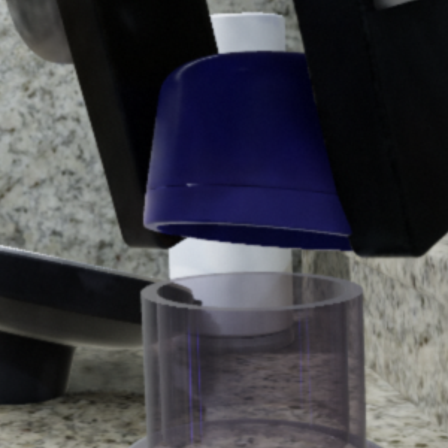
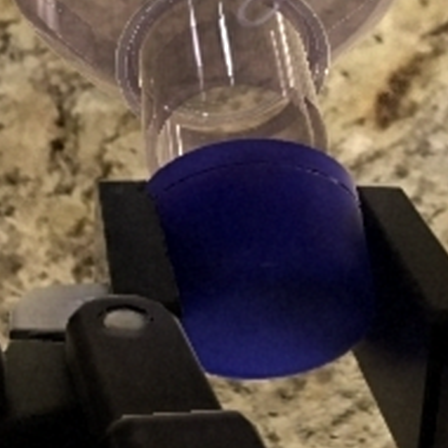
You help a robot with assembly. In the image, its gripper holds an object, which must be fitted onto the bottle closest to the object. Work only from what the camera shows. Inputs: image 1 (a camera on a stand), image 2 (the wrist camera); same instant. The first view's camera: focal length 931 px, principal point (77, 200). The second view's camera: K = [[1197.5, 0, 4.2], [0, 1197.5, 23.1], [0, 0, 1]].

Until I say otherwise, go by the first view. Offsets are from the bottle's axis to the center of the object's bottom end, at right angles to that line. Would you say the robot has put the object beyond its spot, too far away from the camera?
Yes

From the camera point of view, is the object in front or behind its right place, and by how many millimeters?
Behind, 5 mm

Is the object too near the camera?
No

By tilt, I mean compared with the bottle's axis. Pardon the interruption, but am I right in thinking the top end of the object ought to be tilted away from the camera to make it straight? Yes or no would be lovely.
No

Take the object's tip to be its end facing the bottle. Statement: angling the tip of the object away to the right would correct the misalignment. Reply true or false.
true

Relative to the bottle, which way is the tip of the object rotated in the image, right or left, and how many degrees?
Left, 6 degrees

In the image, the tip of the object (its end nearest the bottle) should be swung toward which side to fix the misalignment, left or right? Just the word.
right

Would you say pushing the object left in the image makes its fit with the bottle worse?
No
